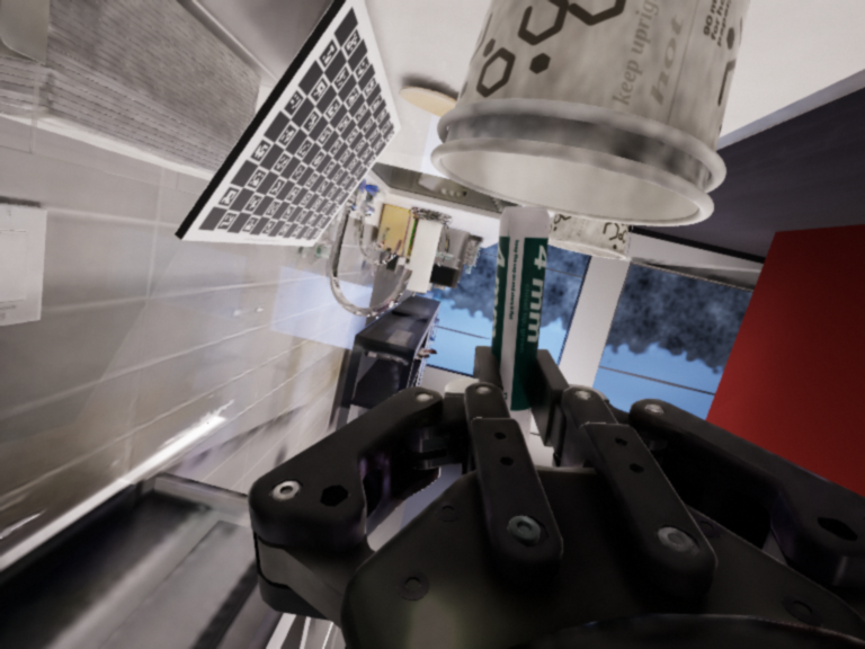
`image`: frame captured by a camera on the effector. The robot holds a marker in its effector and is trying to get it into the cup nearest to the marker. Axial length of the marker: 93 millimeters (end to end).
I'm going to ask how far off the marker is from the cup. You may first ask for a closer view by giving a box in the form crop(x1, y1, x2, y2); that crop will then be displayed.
crop(365, 0, 865, 500)
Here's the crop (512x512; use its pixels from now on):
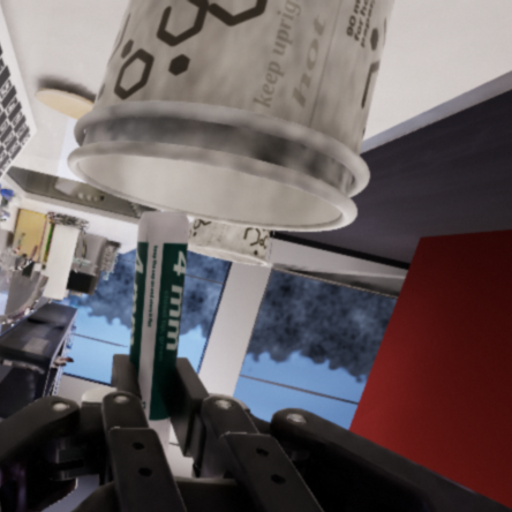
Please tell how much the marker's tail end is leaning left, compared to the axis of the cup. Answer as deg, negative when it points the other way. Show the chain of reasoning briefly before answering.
Leading end at x=164, y=212
50 mm back along its center line: x=153, y=350
If it were straight, that would be at x=128, y=348
The difference has a component of 24.5 px right
At about 2.72 px/mm, that's 24.5 / 2.72 = 9.0 mm
Its tail end leans asin(9.0 / 50) = 10° that way, so its leading end points left
Answer: -10
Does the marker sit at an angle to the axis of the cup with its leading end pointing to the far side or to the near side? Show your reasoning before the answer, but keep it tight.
If it were straight, the marker would be seen about 82° from end-on
It's seen about 87° from end-on
Its tail end leans 87 - 82 = 5° to the far side, so its leading end points to the near side
Answer: Near side
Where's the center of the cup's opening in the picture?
x=198, y=197
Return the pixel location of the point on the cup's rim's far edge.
x=189, y=216
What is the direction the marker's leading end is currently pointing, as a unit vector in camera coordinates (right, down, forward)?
[0.03, -0.97, -0.22]
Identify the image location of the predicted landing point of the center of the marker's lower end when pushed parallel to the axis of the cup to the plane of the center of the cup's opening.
x=169, y=195
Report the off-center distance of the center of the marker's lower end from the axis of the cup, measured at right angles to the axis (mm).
11.0
